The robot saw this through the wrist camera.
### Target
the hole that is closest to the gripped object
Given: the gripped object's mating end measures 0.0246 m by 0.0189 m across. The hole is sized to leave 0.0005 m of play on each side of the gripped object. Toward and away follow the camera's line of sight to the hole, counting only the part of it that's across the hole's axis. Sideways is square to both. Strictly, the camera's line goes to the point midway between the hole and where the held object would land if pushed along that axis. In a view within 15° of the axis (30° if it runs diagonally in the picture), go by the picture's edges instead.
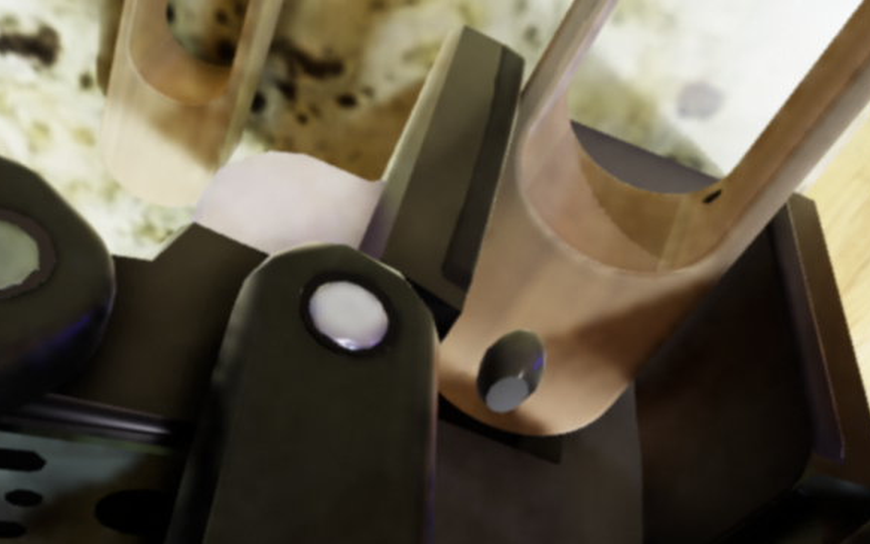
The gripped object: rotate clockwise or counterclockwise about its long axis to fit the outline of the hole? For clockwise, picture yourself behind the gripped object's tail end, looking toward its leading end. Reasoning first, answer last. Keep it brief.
Across its leading end, its midline runs from [448, 342] to [529, 394]
Matched to the hole, that would run from [445, 348] to [531, 387]
So it's rolled about 12° clockwise
Answer: Counterclockwise
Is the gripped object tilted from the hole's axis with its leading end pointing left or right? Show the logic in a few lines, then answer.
Leading end at [488, 368]
30 mm back along its center line: [613, 186]
If it were straight, that would be at [593, 176]
The difference has a component of 22.4 px right
At about 9.83 px/mm, that's 22.4 / 9.83 = 2.3 mm
Its tail end leans asin(2.3 / 30) = 4° that way, so its leading end points left
Answer: Left
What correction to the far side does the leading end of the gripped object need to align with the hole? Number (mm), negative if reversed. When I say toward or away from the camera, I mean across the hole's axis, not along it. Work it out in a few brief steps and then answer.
Leading end at [488, 368], hole at [473, 372]
Gap along the axis ≈ 4.5 mm
Pushed straight in, it lands at [475, 391]
Its miss has a component of 15.7 px to the near side
Scale that way ≈ 5.32 px/mm
Offset = 15.7 / 5.32 = 3.0 mm
Answer: +3.0
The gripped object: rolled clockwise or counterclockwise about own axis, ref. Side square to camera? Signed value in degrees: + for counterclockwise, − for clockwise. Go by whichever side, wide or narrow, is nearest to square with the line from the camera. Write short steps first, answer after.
Across its leading end, its midline runs from [448, 342] to [529, 394]
Square to the camera, that would run from [449, 340] to [528, 396]
So it's rolled about 3° counterclockwise
Answer: +3
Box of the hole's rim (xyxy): [362, 290, 569, 466]
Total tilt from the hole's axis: 4 deg
